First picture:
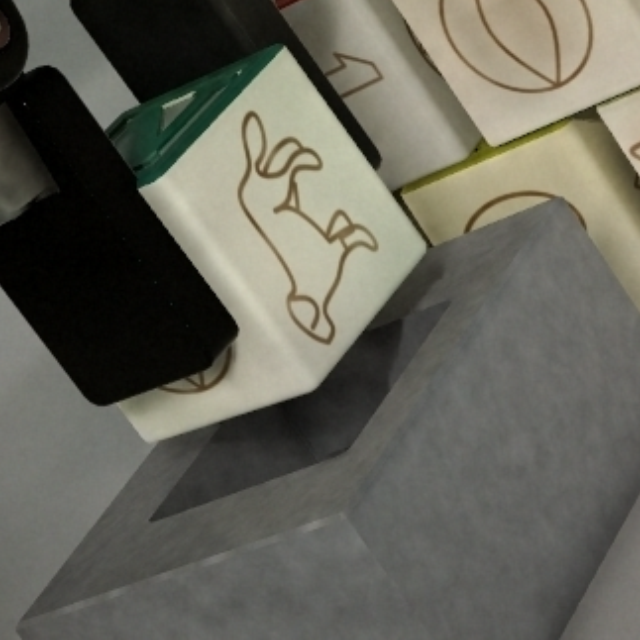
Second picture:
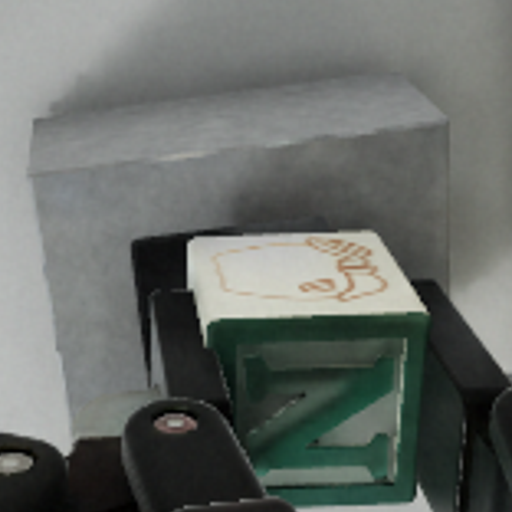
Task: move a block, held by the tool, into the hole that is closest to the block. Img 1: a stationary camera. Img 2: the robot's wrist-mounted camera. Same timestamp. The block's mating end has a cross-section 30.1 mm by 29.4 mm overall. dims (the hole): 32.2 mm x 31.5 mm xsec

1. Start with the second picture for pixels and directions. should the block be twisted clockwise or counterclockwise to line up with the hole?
counterclockwise
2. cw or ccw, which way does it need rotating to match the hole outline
ccw
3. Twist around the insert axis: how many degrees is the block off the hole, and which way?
5°, clockwise
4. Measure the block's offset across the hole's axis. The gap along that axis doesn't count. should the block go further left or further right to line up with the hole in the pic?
further left
